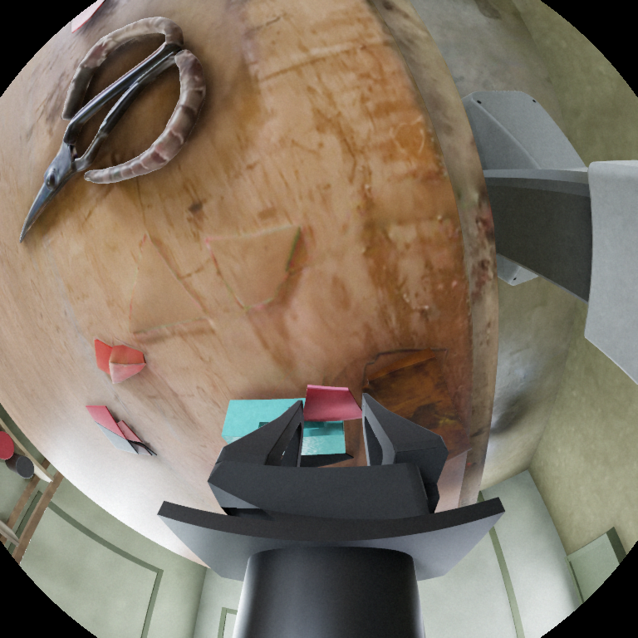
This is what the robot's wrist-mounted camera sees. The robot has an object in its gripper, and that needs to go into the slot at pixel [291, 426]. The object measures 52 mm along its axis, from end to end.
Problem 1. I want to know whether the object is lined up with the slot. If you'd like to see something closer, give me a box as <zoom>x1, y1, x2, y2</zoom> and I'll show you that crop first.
<zoom>240, 230, 490, 480</zoom>
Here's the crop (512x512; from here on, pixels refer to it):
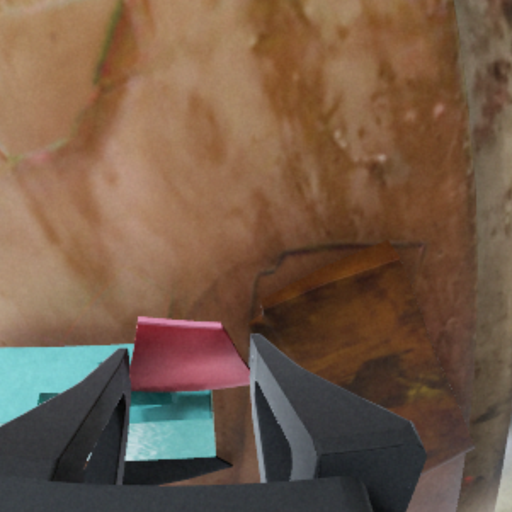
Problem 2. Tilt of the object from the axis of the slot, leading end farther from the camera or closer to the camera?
Farther
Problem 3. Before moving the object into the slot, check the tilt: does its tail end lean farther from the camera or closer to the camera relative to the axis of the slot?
Closer
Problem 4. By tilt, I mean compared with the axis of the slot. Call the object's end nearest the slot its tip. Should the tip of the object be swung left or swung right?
It should be swung left.
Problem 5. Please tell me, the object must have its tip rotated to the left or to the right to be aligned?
To the left.
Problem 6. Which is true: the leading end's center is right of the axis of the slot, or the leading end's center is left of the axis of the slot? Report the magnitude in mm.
28.2 mm right
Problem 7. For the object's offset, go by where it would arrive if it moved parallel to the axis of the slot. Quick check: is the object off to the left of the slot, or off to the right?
It's off to the right.
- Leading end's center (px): [191, 388]
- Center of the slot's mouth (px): [105, 402]
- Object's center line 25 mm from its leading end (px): [184, 360]
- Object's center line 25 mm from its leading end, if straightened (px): [185, 345]
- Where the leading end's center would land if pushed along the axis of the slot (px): [192, 395]
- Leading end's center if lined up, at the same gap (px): [102, 396]
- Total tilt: 11 deg
